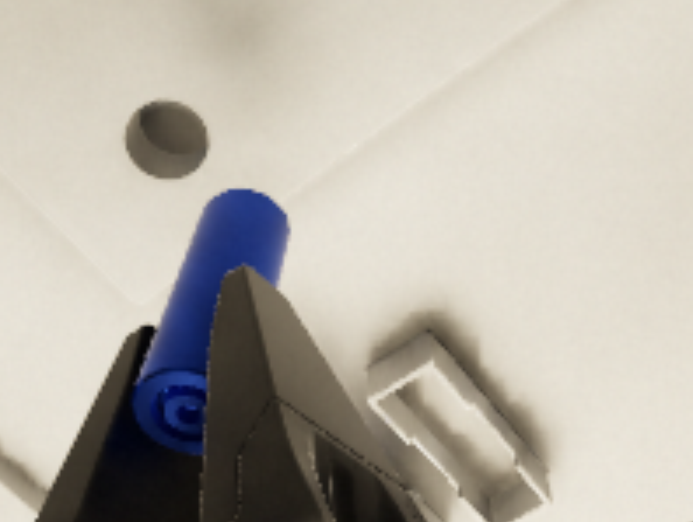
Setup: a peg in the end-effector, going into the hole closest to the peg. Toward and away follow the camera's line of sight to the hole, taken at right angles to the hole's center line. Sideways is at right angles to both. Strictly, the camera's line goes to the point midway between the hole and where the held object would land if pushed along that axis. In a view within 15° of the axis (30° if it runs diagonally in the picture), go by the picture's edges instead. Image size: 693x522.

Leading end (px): (244, 227)
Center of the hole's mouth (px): (166, 140)
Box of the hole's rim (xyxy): [124, 100, 208, 179]
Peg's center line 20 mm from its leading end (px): (224, 292)
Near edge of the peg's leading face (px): (260, 190)
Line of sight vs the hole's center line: 23°
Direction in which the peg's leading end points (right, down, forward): [0.14, -0.63, 0.76]
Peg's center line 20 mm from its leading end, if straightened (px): (230, 282)
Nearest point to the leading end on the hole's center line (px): (141, 186)

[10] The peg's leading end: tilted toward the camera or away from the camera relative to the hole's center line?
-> Toward

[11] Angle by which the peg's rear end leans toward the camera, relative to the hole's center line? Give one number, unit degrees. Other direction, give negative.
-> -6

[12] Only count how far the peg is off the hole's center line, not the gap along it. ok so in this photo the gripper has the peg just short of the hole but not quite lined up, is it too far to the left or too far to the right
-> too far to the right
